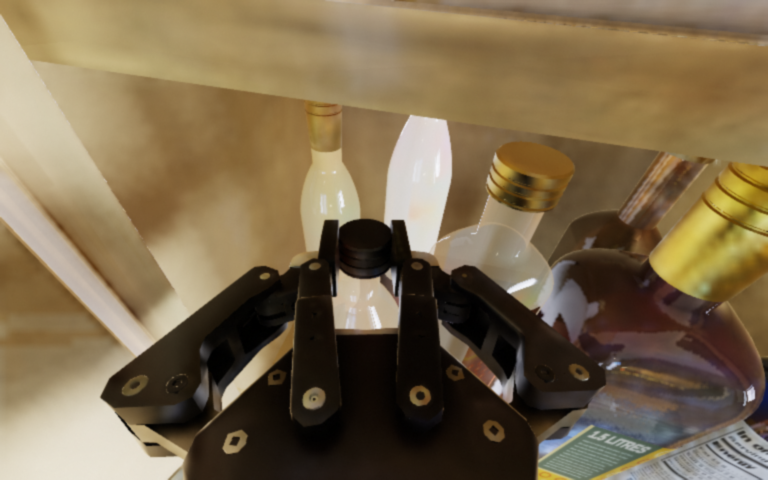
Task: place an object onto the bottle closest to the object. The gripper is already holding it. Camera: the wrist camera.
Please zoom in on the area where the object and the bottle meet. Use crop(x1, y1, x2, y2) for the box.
crop(300, 200, 410, 310)
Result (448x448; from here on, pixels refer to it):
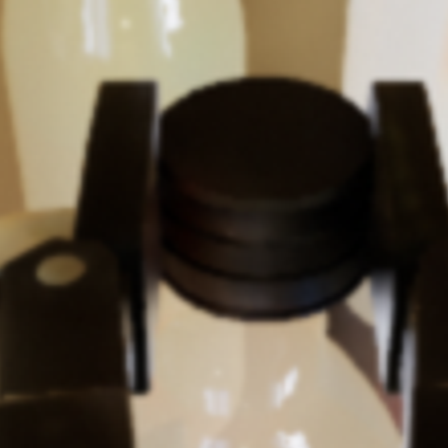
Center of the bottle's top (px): (238, 276)
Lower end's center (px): (264, 249)
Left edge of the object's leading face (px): (153, 249)
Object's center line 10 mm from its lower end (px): (264, 189)
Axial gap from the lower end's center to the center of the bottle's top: 3.6 mm
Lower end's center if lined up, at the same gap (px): (238, 258)
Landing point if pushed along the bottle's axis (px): (263, 267)
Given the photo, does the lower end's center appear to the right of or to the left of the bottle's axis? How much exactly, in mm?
Right, 3.5 mm
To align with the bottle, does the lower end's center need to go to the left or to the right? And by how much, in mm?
Left, 3.5 mm
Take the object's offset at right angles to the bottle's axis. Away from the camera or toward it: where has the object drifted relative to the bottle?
Away from it
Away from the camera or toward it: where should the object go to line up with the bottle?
Toward it
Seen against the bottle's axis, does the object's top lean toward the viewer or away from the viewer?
Away
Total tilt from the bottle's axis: 7°
